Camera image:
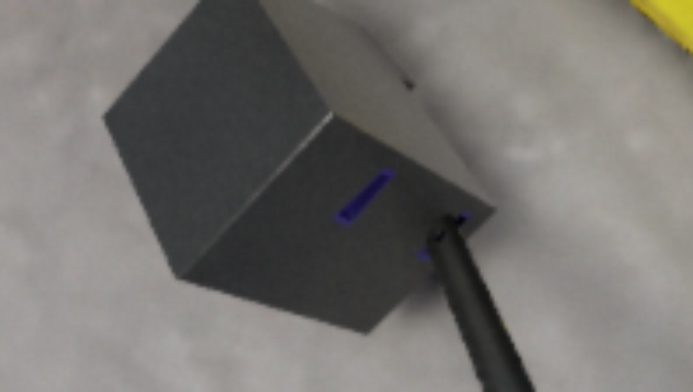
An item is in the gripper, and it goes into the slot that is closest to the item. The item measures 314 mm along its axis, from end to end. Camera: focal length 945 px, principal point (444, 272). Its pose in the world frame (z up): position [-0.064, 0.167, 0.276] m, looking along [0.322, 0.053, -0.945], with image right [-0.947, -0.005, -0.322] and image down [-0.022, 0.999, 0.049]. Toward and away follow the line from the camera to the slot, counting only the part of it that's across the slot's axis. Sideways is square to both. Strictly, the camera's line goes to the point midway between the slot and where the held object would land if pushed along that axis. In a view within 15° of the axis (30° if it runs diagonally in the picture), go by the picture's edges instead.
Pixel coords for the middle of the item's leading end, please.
(436, 223)
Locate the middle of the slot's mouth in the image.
(445, 236)
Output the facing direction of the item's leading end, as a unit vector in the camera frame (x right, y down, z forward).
[-0.20, -0.49, 0.85]
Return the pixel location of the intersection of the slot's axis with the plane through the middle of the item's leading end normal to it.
(447, 239)
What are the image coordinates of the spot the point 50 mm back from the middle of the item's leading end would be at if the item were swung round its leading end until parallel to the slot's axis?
(540, 375)
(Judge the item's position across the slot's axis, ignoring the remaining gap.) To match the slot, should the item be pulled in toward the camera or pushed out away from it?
Pushed out
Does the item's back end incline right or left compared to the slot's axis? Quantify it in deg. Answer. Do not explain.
Left, 5 degrees
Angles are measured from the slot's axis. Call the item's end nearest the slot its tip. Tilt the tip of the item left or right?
Left
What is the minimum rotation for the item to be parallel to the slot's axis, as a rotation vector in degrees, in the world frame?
[-21, -18, -2]
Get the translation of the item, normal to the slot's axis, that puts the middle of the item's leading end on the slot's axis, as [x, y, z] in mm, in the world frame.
[-0.3, 4.2, -8.1]
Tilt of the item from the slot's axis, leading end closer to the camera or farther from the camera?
Farther
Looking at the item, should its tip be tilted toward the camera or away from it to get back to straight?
toward
